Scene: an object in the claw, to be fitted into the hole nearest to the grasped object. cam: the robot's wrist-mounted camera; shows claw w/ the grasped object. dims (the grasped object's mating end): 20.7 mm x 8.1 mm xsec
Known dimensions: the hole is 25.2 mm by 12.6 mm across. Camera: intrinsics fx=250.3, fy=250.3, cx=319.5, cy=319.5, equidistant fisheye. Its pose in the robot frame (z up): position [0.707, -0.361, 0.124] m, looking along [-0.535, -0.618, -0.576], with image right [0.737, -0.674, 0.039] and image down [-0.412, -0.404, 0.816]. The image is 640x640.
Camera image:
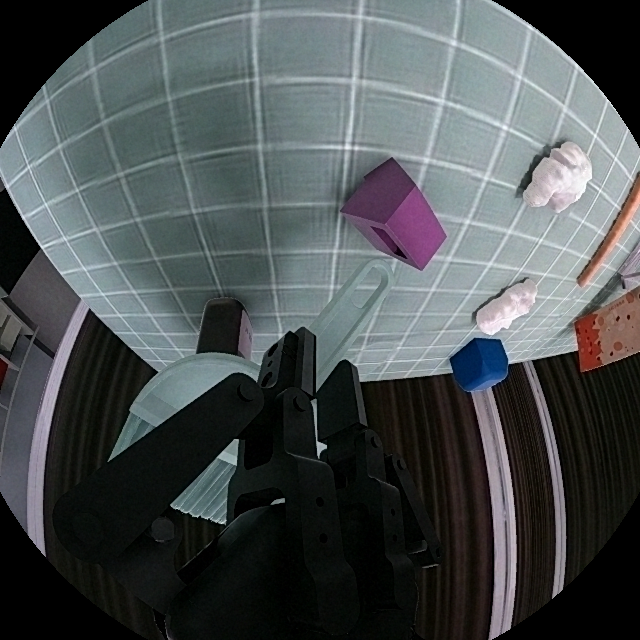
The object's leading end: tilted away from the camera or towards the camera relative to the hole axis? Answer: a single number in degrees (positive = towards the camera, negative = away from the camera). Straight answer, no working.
-13
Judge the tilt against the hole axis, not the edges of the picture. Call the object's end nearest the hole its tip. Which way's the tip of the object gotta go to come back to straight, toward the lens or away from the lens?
Toward
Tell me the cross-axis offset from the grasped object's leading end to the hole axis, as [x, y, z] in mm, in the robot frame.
[0.7, 8.0, 1.1]
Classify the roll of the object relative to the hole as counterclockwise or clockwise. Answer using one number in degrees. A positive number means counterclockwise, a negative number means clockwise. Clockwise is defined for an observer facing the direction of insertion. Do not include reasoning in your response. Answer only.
+14
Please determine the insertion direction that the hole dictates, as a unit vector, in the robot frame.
[0.85, 0.00, -0.52]
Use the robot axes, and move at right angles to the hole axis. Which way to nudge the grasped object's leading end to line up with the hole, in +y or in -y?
+y
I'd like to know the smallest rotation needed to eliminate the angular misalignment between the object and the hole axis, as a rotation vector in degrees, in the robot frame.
[4, -10, 7]
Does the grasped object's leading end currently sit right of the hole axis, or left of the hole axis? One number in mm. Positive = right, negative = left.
+5.1
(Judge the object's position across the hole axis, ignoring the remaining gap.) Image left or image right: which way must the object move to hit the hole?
Image left
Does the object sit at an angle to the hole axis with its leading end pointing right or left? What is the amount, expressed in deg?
left, 1°
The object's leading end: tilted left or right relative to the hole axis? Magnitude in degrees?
left, 1°
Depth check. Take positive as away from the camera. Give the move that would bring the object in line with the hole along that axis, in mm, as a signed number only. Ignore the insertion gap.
-6.3
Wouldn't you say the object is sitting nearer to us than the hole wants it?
No
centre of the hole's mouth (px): [389, 242]
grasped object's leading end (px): [385, 264]
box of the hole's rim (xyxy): [368, 225, 409, 260]
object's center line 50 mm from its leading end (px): [327, 339]
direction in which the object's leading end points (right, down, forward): [0.62, -0.78, 0.08]
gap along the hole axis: 9.0 mm
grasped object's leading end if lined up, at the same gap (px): [379, 256]
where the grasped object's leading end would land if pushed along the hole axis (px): [395, 251]
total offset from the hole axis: 8.1 mm
